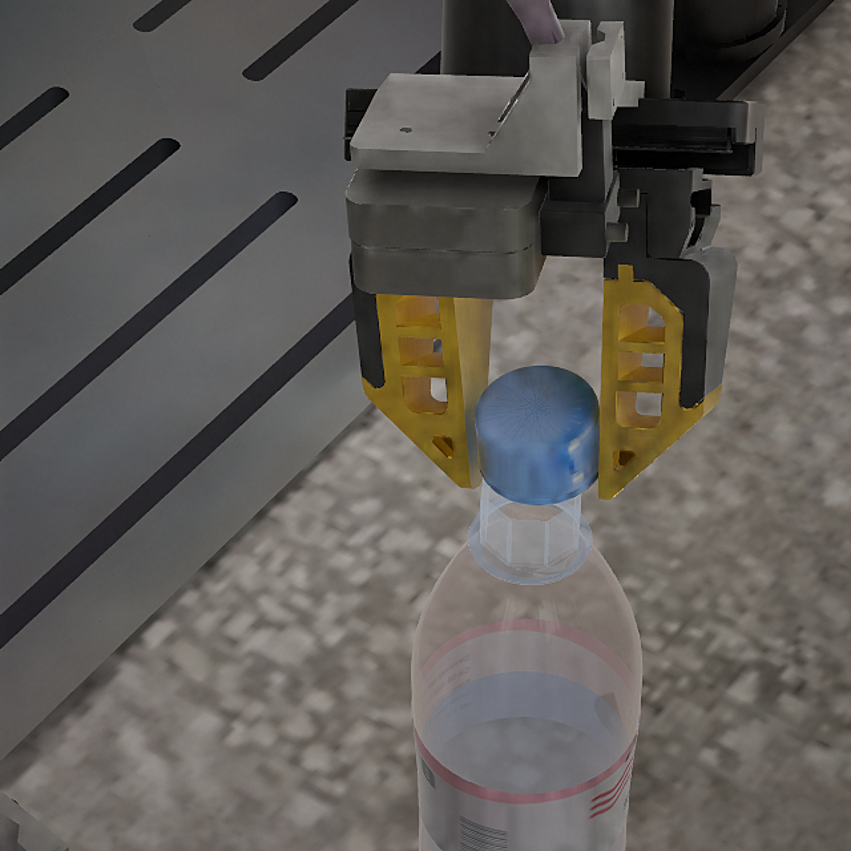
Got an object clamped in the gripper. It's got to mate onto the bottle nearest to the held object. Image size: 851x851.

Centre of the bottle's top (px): [531, 488]
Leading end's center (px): [542, 459]
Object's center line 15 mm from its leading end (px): [537, 418]
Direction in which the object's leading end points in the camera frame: [0.11, 0.68, 0.73]
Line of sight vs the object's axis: 43°
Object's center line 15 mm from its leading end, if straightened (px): [544, 416]
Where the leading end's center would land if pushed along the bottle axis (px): [542, 475]
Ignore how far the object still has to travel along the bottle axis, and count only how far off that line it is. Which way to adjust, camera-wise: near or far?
Near.
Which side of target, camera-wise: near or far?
Far.
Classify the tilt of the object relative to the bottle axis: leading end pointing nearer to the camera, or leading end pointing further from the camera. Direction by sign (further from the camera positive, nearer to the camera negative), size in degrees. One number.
3
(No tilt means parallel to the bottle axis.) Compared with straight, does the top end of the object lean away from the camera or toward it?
toward
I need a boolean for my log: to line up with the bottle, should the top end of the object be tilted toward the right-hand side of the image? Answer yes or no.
yes
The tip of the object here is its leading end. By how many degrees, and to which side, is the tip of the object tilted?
6° to the right
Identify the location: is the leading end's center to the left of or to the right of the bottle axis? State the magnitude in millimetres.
Right, 2.5 mm
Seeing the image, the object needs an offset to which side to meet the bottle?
The left
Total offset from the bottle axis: 5.1 mm
